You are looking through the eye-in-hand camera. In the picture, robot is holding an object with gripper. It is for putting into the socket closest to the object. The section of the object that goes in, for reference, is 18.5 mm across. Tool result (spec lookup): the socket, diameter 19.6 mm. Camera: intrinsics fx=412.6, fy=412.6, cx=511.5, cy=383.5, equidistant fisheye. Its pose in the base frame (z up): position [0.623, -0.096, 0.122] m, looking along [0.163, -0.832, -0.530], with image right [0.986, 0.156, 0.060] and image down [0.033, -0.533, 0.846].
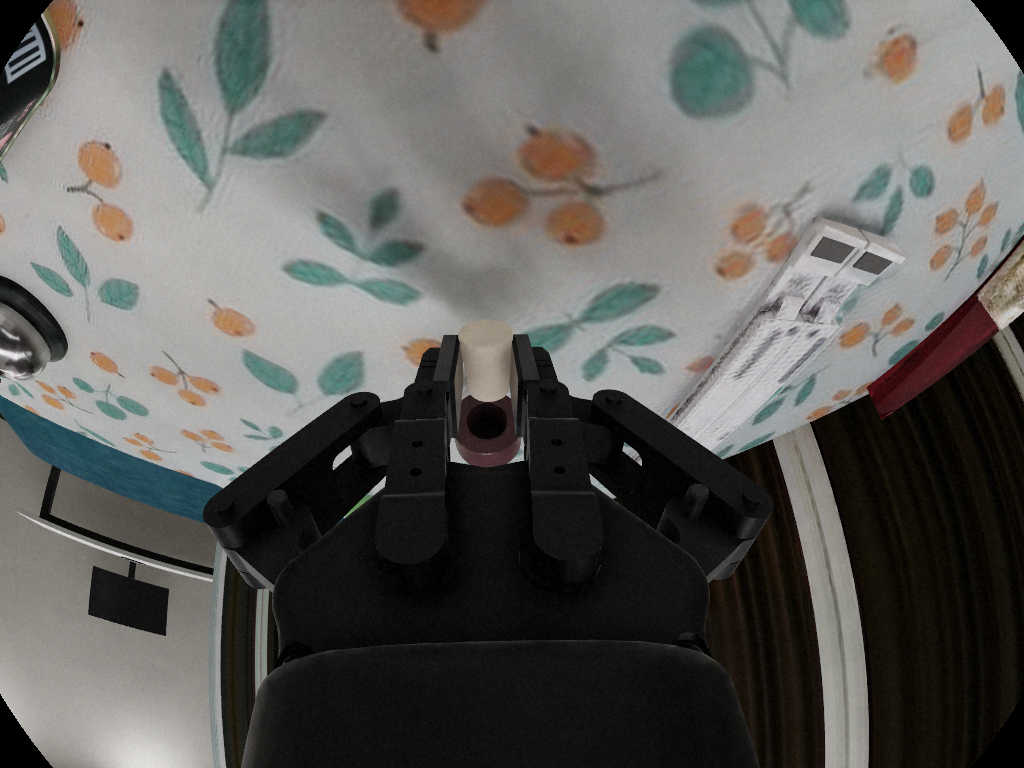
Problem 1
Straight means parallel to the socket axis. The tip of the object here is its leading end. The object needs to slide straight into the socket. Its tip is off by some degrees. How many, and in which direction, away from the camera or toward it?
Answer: 21 degrees, toward the camera.
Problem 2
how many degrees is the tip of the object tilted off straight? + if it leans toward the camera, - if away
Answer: +21°
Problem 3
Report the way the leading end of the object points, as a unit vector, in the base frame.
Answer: [0.14, -0.93, 0.35]
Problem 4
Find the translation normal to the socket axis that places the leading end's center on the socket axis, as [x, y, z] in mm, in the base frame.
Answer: [-2.0, -0.3, -4.5]
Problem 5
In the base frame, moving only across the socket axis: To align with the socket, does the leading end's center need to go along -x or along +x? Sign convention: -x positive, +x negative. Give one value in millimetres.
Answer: 2.0
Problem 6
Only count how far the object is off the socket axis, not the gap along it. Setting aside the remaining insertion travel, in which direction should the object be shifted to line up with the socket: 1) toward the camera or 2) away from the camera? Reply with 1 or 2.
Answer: 2
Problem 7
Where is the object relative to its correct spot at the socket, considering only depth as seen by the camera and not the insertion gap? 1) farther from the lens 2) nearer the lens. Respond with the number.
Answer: 2
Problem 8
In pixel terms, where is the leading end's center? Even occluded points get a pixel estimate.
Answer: [489, 389]
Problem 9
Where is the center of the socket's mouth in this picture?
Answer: [486, 420]
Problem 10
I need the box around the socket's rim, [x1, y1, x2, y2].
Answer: [466, 403, 507, 439]
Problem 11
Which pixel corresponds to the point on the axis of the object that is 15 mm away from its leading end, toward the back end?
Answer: [487, 358]
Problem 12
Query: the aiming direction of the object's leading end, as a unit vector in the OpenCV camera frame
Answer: [0.02, 0.79, 0.61]
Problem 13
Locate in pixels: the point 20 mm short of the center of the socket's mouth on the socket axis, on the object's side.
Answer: [485, 400]
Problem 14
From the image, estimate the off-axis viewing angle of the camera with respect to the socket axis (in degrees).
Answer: 27
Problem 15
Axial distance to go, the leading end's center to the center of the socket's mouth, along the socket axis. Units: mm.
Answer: 35.9 mm
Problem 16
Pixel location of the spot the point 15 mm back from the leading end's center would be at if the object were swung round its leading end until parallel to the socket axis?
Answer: [488, 368]
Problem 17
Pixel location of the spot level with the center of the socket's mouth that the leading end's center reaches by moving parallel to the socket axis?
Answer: [491, 429]
